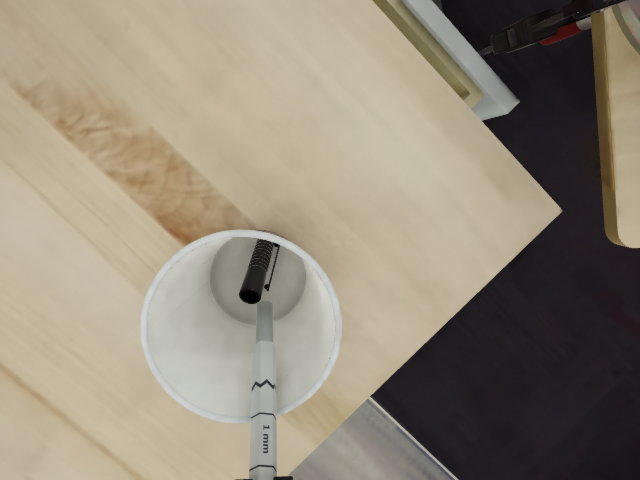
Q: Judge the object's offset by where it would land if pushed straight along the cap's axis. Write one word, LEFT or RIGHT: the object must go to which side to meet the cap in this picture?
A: LEFT
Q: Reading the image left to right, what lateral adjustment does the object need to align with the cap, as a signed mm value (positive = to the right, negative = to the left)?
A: -9.2 mm
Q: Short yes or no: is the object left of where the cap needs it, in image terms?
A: No
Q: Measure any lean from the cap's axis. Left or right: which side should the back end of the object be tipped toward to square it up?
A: Left
